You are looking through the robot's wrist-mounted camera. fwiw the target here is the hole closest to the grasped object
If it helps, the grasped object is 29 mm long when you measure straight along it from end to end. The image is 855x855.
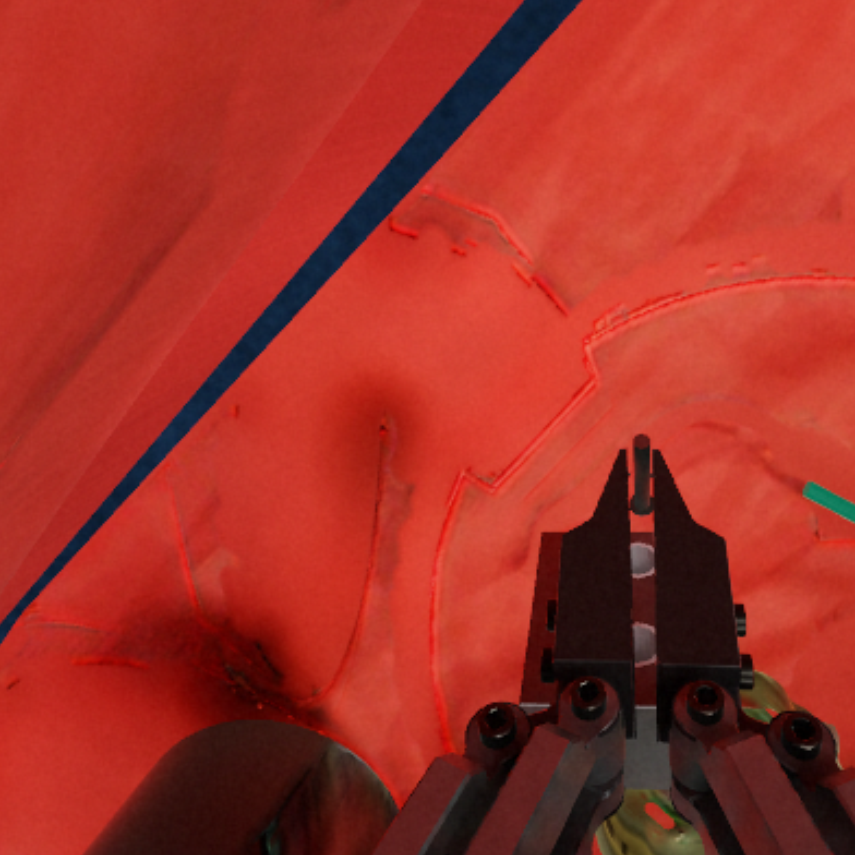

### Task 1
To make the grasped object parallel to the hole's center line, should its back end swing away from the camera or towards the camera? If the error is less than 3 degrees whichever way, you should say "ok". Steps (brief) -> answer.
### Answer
If it were straight, the grasped object would be seen about 44° from end-on
It's seen about 30° from end-on
Its back end leans 44 - 30 = 14° towards the camera, so its leading end points away from the camera
Answer: Away

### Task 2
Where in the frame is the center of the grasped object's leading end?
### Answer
[642, 507]

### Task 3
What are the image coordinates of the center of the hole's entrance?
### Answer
[637, 559]

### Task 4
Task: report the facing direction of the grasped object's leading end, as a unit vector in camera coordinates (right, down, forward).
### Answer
[0.07, 0.67, 0.74]

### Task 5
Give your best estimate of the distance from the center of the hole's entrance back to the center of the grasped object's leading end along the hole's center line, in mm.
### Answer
19.0

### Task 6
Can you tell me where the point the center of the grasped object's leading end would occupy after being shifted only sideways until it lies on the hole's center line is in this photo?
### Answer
[635, 507]

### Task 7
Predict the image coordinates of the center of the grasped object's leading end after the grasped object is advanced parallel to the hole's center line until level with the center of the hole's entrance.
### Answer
[643, 560]

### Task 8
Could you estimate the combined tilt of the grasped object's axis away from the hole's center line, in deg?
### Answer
15
